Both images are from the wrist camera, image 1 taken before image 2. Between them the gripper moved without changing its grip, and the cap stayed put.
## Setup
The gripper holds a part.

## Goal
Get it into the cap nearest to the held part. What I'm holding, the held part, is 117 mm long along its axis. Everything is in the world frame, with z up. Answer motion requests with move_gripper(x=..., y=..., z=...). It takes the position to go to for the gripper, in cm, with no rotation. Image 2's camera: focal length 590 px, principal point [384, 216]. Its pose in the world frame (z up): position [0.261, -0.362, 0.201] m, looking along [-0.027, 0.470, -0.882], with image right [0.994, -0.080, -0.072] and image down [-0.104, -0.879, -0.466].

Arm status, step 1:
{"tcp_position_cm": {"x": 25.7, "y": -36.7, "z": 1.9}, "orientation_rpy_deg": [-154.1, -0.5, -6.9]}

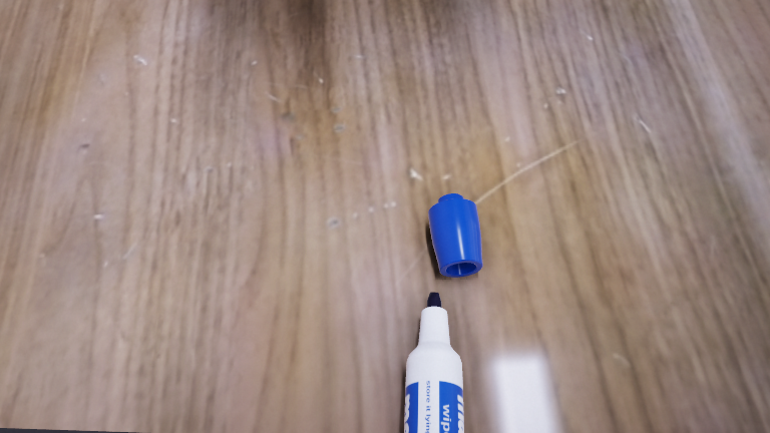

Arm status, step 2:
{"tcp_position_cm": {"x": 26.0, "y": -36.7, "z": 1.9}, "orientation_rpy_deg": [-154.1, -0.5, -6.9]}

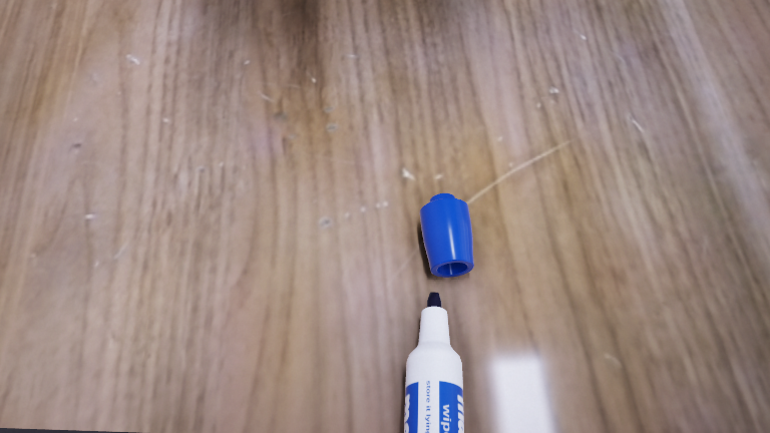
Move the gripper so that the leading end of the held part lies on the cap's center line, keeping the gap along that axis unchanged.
move_gripper(x=26.8, y=-36.7, z=2.4)

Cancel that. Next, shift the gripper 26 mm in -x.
move_gripper(x=23.4, y=-36.7, z=1.9)

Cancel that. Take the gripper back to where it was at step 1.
move_gripper(x=25.7, y=-36.7, z=1.9)
